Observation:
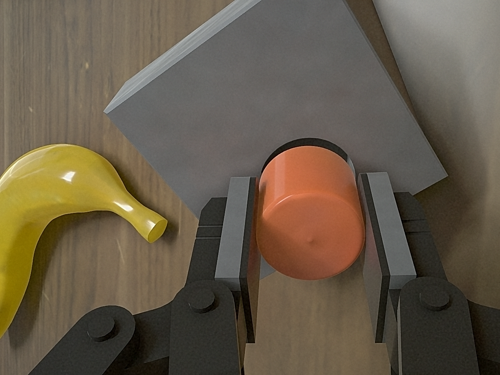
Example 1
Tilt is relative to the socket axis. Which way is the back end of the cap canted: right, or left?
It's canted left.
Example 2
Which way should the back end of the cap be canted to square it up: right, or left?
It should be canted right.
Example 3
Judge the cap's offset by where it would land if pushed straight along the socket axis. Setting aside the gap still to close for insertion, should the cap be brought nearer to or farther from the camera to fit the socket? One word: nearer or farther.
farther
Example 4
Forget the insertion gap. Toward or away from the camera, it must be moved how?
Away from the camera
